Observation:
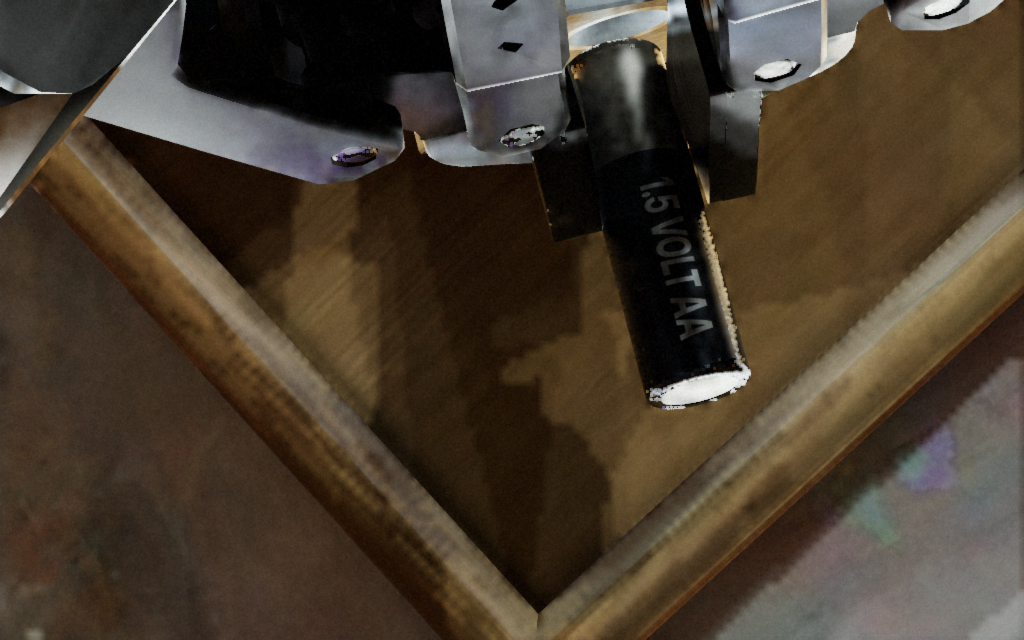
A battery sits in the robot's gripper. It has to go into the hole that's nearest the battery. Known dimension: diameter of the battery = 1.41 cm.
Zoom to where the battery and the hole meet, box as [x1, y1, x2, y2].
[330, 0, 810, 480]
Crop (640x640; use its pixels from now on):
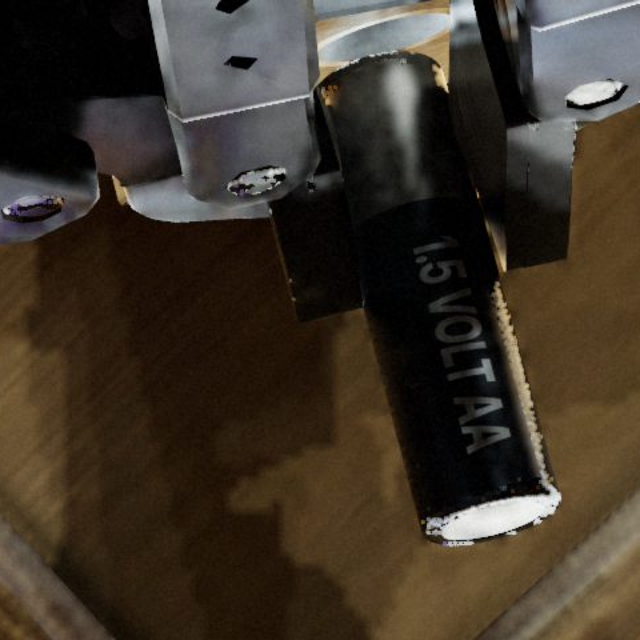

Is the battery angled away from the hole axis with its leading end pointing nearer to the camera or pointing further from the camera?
further

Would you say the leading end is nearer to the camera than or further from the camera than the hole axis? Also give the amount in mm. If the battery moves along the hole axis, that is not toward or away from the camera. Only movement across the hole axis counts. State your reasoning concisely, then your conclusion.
Leading end at (372, 73), hole at (384, 38)
Gap along the axis ≈ 3.1 mm
Pushed straight in, it lands at (364, 44)
Its miss has a component of 0.7 px further from the camera
Scale that way ≈ 2.09 px/mm
Offset = 0.7 / 2.09 = 0.3 mm
Final answer: 0.3 mm further

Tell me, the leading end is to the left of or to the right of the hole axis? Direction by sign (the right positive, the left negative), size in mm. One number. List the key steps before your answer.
Leading end at (372, 73), hole at (384, 38)
Gap along the axis ≈ 3.1 mm
Pushed straight in, it lands at (364, 44)
Its miss has a component of 20.5 px to the left
Scale that way ≈ 9.64 px/mm
Offset = 20.5 / 9.64 = 2.1 mm
Final answer: -2.1
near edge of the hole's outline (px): (380, 22)
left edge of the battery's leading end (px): (309, 90)
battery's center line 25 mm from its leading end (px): (430, 288)
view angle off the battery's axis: 63°
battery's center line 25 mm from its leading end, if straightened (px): (434, 303)
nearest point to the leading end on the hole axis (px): (392, 66)
